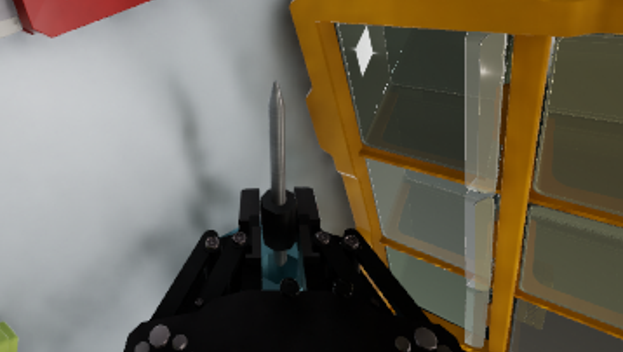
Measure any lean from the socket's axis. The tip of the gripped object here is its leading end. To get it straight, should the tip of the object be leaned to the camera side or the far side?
Lean it 10° to the camera side.
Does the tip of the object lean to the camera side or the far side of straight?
It leans to the far side, by 10°.
